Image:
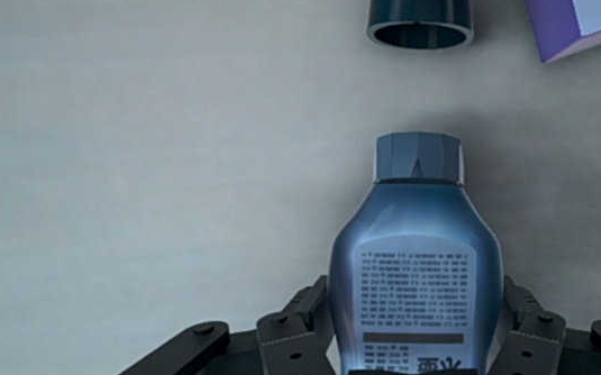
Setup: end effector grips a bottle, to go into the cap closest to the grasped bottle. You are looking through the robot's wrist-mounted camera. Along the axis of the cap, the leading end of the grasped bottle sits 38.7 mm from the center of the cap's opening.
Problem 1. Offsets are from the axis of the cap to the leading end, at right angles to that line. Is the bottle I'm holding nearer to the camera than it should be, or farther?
It's nearer than it should be.
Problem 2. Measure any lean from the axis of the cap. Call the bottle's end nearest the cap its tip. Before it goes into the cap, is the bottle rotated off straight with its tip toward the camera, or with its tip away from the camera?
It's rotated with its tip away from the camera.
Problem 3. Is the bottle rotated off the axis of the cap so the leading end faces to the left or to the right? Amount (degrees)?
1° right
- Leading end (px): [418, 144]
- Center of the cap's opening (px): [420, 37]
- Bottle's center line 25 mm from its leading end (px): [417, 207]
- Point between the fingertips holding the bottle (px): [415, 297]
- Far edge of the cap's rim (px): [420, 49]
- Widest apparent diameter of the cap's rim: 93 px
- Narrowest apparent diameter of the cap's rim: 26 px
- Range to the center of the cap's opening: 15.1 cm
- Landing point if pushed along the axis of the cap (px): [419, 35]
